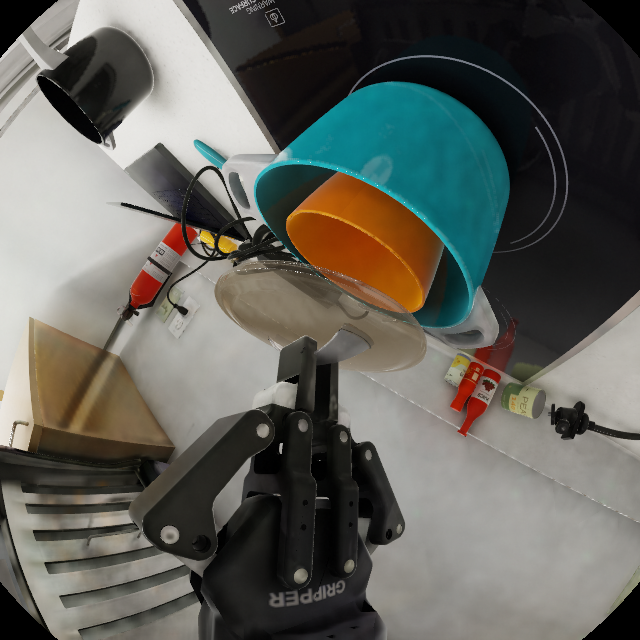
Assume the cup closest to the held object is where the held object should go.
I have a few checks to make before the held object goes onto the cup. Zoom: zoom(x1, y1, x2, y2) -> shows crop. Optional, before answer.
zoom(130, 70, 510, 450)
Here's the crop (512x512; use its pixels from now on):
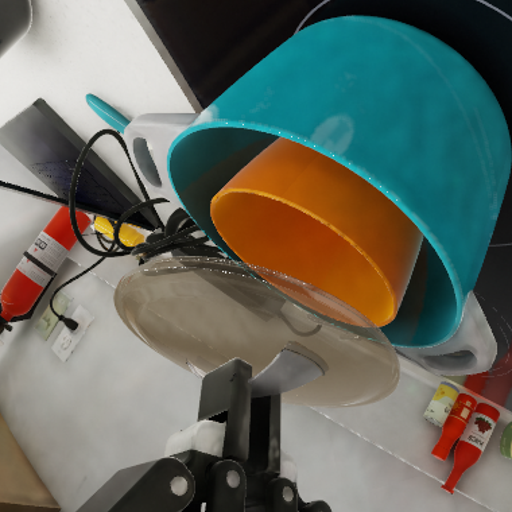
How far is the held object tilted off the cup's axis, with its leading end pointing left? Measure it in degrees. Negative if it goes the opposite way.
+14
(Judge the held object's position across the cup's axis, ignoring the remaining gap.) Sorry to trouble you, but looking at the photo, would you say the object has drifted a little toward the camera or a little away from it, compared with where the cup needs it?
away
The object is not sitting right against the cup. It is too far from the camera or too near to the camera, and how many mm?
Too far from the camera, by 17.9 mm.
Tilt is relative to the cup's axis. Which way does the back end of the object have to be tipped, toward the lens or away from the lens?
Away from the lens
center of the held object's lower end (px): (254, 345)
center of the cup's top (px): (298, 266)
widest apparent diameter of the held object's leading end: 288 px
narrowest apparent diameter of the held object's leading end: 117 px
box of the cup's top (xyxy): [209, 189, 396, 328]
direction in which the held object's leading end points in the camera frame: [0.28, -0.88, 0.39]
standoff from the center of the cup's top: 30.4 mm
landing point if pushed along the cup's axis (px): (294, 282)
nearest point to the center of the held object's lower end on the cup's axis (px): (252, 336)
